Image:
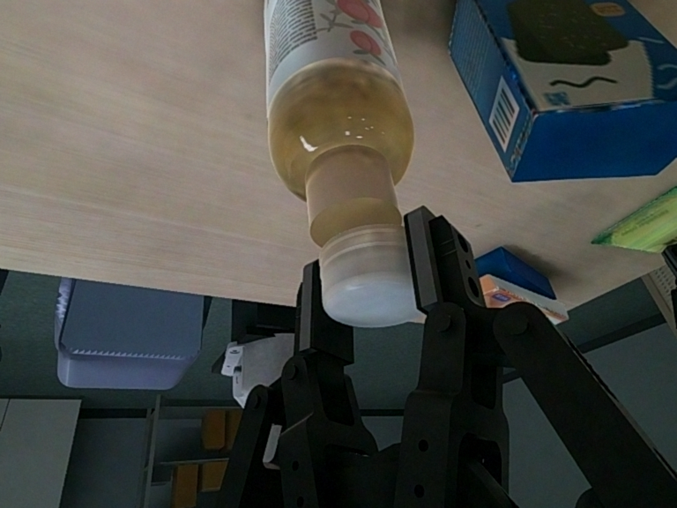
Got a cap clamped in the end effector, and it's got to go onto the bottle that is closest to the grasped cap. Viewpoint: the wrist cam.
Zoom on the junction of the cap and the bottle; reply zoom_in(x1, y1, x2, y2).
zoom_in(260, 180, 490, 410)
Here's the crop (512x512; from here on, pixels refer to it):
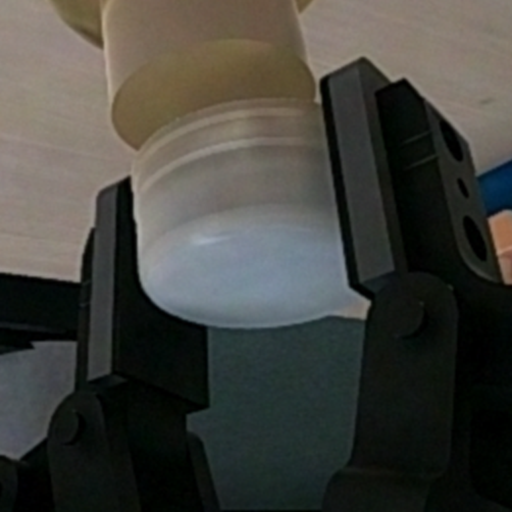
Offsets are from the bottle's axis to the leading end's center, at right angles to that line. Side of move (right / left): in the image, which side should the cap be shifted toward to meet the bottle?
Left
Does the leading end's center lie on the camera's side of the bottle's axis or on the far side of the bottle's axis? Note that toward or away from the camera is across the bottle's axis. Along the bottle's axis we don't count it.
Far side
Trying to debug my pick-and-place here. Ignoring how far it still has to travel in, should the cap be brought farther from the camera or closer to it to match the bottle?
Closer
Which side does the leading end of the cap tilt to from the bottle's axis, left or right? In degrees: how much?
4 degrees right
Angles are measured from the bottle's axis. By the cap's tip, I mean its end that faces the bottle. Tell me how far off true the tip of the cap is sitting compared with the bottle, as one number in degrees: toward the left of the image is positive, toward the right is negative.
-4°
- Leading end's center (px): [254, 169]
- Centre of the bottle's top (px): [213, 107]
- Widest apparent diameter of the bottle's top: 208 px
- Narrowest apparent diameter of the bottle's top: 120 px
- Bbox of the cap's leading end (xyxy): [130, 96, 379, 227]
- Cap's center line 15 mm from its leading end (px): [263, 250]
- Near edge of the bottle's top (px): [200, 41]
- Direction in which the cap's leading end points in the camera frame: [-0.05, -0.85, 0.53]
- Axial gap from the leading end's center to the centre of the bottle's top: 11 mm
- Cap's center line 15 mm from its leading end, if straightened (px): [269, 249]
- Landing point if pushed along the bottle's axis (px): [243, 113]
